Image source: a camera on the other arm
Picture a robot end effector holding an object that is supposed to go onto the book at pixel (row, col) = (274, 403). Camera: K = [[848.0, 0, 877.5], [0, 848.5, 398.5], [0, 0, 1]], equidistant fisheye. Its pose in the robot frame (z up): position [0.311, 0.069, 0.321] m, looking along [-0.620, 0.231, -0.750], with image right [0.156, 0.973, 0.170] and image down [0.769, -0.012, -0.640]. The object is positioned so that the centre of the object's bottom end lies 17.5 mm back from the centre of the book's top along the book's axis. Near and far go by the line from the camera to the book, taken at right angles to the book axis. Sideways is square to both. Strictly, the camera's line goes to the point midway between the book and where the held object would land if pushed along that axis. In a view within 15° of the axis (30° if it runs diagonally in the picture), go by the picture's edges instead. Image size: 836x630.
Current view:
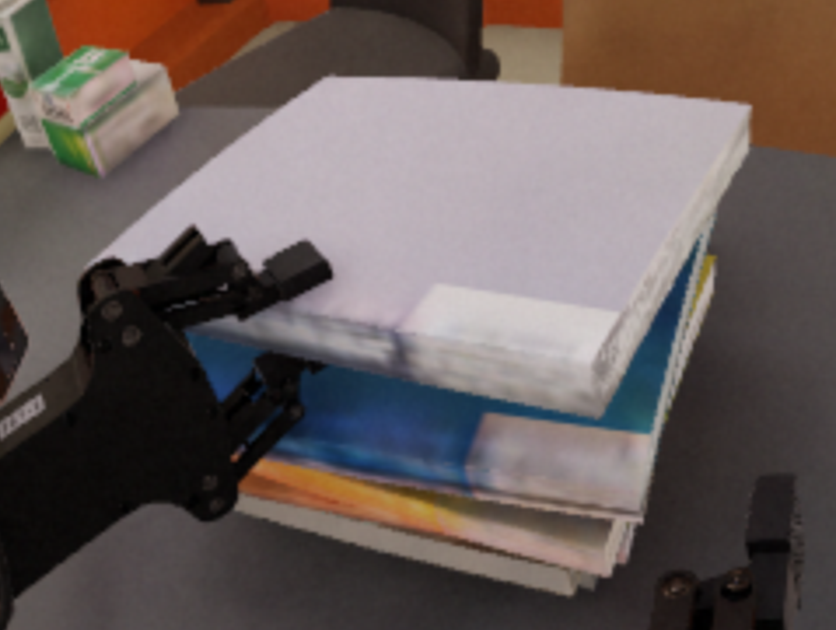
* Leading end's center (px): (419, 218)
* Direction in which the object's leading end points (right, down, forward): [-0.11, 0.73, 0.68]
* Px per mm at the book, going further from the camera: 1.6
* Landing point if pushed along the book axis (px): (427, 252)
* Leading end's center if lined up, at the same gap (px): (394, 240)
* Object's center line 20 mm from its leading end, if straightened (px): (410, 177)
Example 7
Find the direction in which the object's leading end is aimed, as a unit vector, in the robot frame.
[0.12, 0.04, -0.99]
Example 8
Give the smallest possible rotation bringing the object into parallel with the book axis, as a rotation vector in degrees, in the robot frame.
[-2, 7, 0]
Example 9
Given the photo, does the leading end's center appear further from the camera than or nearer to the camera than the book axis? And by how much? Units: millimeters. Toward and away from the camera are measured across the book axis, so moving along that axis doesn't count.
Further, 8.5 mm
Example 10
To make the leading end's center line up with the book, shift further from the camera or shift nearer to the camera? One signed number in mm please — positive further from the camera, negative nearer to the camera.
-8.5
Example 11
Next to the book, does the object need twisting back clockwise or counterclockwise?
counterclockwise
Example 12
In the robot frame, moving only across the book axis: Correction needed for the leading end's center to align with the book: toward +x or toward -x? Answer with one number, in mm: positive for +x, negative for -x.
12.4
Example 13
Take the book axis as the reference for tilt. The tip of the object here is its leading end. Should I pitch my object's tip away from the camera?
Yes.
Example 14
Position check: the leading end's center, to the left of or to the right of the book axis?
Right
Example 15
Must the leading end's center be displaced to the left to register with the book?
Yes
